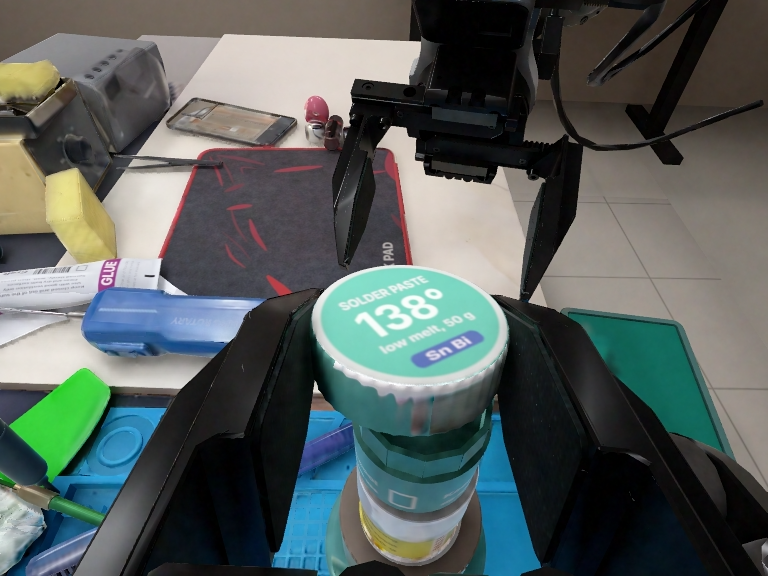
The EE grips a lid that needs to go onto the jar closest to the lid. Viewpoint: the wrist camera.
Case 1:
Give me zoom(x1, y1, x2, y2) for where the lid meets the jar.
zoom(250, 246, 580, 576)
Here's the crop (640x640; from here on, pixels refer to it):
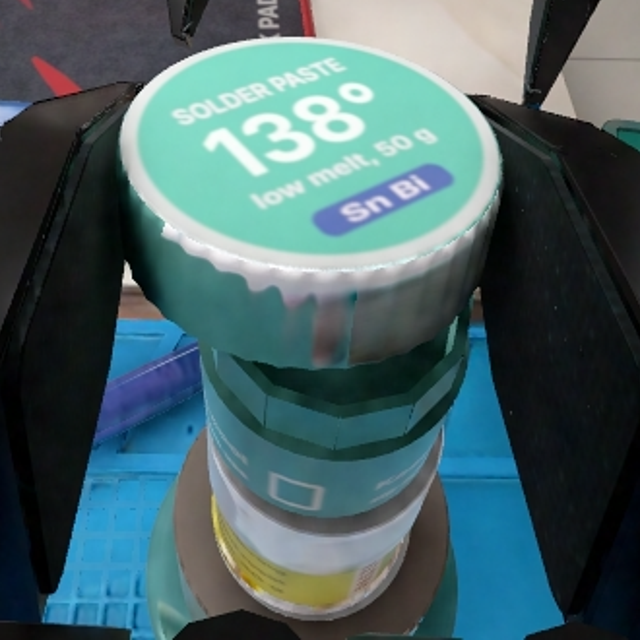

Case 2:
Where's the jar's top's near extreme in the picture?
(323, 417)

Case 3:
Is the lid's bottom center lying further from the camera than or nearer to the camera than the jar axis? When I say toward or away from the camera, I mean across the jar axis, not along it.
Nearer

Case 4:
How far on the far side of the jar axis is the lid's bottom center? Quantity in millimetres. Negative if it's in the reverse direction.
-3

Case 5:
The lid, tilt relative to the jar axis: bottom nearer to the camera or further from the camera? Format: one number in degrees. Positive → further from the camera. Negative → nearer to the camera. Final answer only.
-12

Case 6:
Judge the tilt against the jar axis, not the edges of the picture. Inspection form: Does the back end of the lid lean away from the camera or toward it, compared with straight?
The back end leans 12° away from the camera.

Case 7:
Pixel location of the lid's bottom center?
(302, 224)

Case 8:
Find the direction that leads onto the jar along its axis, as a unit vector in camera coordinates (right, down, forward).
[-0.02, 0.69, 0.72]

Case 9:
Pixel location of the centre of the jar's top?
(338, 286)

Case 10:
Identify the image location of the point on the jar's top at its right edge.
(475, 307)

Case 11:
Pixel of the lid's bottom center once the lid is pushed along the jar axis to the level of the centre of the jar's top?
(294, 302)

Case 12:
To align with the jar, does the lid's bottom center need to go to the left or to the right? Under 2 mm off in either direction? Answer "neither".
Right

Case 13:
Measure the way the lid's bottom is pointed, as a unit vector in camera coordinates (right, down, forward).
[-0.04, 0.83, 0.56]

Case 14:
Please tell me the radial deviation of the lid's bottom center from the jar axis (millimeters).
6

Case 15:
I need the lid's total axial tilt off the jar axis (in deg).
12
